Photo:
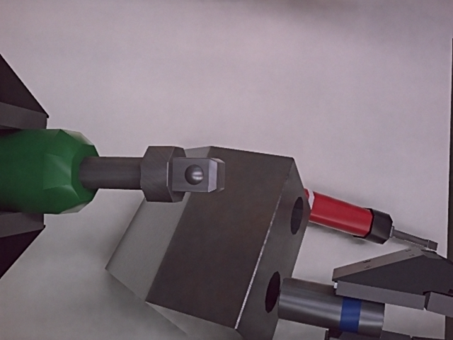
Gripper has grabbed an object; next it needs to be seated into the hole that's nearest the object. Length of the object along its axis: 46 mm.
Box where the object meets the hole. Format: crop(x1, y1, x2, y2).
crop(250, 170, 420, 340)
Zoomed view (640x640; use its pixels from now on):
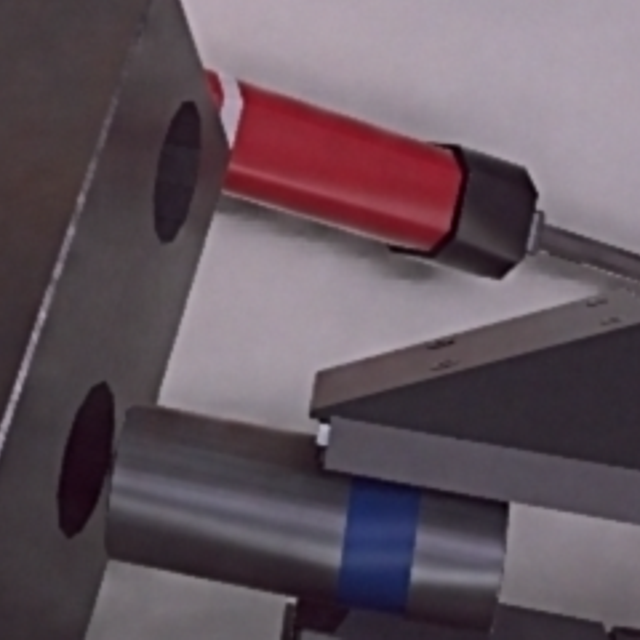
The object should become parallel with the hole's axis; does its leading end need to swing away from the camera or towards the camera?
Away
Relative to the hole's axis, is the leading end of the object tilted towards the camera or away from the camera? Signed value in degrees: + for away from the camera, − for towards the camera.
-9
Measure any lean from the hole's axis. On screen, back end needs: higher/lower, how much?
Lower, 4°
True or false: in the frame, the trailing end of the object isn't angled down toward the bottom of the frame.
True
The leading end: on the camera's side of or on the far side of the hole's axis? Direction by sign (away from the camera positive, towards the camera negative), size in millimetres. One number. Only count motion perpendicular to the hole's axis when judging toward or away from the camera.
-4.5
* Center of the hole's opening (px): (87, 459)
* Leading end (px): (120, 479)
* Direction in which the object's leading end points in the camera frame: [-0.96, -0.13, 0.26]
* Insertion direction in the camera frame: [-0.90, -0.14, 0.42]
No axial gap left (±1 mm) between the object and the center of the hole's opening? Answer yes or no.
No
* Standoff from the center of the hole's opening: 6.1 mm
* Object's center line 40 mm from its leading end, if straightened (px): (442, 564)
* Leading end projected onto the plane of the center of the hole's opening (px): (74, 466)
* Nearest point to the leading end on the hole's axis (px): (132, 471)
